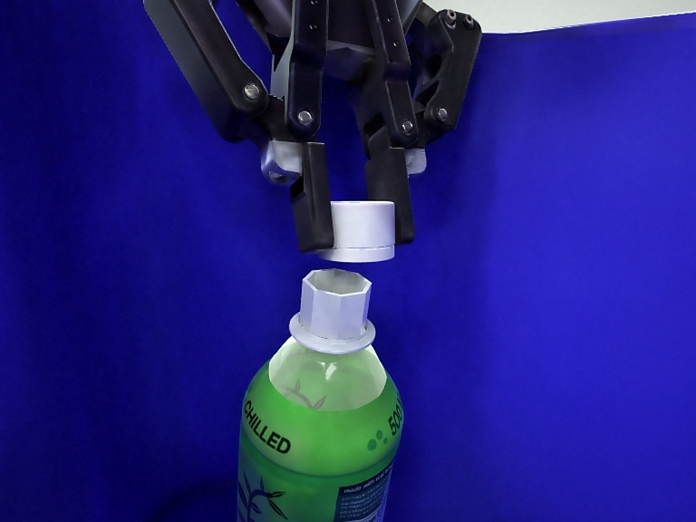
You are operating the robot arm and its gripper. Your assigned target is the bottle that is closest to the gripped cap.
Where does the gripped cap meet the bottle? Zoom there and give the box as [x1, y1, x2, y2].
[280, 200, 440, 360]
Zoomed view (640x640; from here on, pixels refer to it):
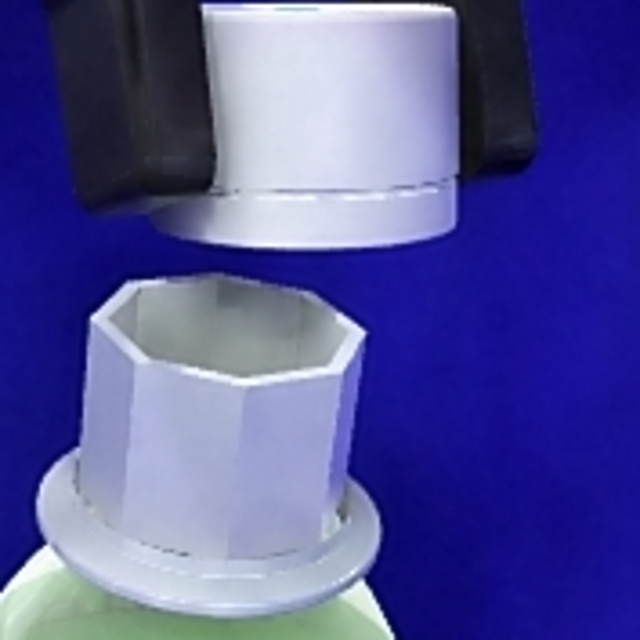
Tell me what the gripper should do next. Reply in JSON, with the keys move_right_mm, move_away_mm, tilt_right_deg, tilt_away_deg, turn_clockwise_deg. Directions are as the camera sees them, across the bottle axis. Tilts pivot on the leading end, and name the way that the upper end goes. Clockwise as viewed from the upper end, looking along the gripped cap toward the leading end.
{"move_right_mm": -5.6, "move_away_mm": -14.6, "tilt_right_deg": 7, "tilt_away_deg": -10, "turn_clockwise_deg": 0}
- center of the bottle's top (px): (230, 325)
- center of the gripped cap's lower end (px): (302, 223)
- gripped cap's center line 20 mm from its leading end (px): (303, 15)
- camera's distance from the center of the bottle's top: 14.0 cm
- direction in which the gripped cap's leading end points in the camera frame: [0.00, 0.99, 0.17]
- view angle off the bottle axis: 67°
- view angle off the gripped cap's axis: 81°
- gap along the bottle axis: 5.3 mm
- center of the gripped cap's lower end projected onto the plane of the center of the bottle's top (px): (296, 273)
